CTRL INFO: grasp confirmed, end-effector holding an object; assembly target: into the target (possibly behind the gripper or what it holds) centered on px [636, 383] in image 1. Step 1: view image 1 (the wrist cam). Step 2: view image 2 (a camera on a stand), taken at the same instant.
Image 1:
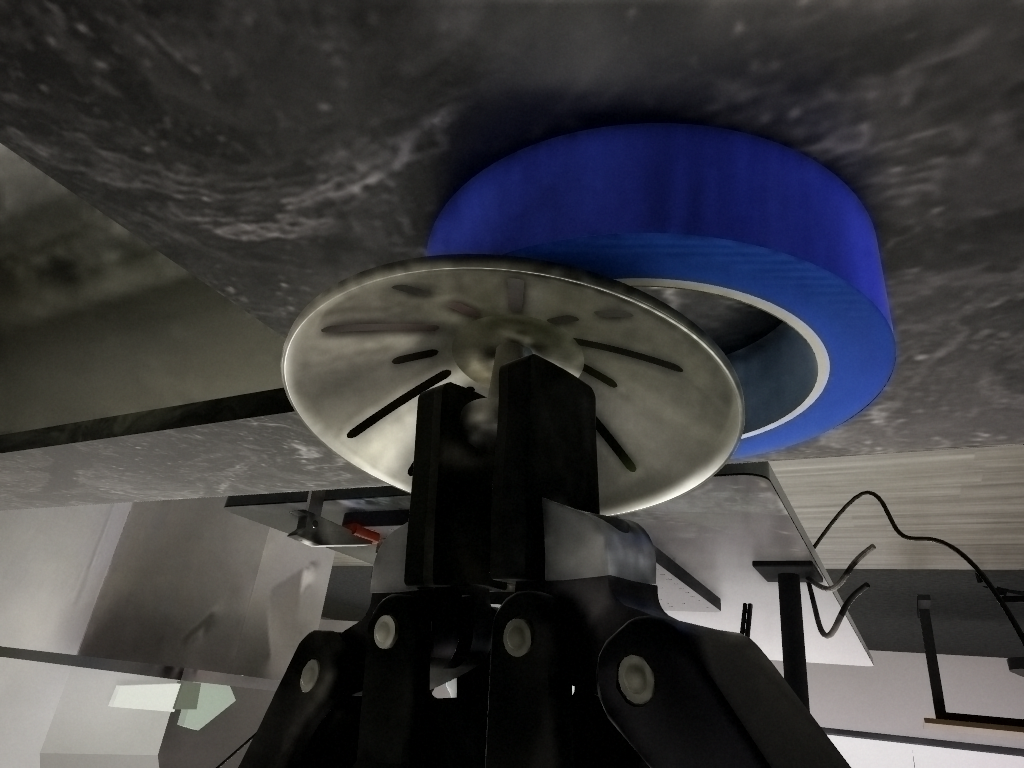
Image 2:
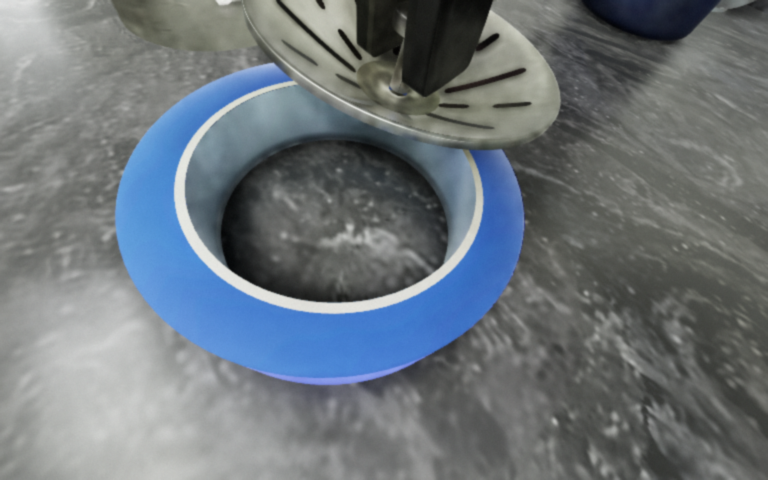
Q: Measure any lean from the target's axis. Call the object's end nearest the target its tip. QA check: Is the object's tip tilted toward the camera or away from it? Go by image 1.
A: The tip is tilted 8° away from the camera.
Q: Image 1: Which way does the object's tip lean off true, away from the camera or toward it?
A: Away
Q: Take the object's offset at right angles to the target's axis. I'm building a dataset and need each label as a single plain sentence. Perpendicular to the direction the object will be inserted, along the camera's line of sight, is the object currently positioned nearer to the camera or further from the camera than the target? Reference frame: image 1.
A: It is positioned nearer to the camera.
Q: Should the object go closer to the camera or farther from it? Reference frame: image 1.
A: Farther
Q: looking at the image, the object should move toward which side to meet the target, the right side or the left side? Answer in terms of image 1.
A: the right side
